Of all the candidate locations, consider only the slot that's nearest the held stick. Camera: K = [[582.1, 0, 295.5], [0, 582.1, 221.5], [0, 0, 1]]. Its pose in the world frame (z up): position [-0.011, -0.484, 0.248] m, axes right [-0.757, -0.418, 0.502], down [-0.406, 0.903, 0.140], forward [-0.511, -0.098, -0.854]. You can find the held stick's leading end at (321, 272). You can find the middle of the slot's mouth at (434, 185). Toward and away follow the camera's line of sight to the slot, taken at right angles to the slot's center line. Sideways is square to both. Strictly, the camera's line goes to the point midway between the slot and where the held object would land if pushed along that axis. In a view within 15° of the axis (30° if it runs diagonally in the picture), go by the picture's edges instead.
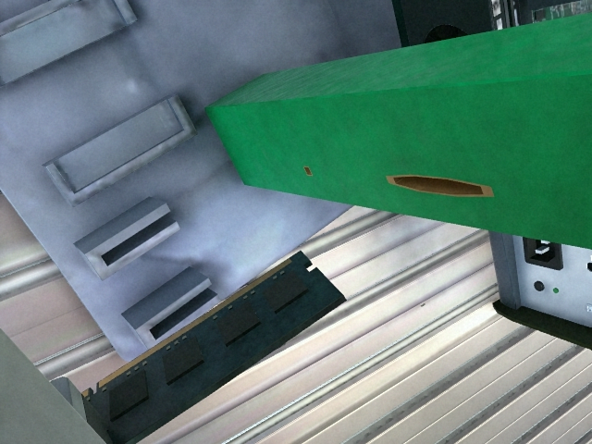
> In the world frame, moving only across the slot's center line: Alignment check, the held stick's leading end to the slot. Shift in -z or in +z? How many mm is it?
+z, 2.1 mm
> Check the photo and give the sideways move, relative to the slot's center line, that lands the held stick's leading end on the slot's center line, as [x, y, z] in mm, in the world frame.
[1.2, -0.8, 2.1]
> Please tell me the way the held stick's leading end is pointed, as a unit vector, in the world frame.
[-0.47, -0.85, 0.25]
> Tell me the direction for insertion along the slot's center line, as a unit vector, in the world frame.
[-0.54, -0.84, 0.00]
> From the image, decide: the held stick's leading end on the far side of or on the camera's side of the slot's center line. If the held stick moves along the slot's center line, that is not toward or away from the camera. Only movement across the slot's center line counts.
Far side
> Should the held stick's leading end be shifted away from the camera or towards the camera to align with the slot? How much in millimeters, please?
Towards, 2.5 mm
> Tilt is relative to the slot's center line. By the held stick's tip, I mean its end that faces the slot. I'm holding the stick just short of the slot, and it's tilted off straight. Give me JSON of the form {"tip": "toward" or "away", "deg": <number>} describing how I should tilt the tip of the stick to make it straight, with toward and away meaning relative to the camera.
{"tip": "away", "deg": 14}
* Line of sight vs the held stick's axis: 84°
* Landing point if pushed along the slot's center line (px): (430, 189)
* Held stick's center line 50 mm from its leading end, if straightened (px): (142, 409)
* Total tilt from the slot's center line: 15°
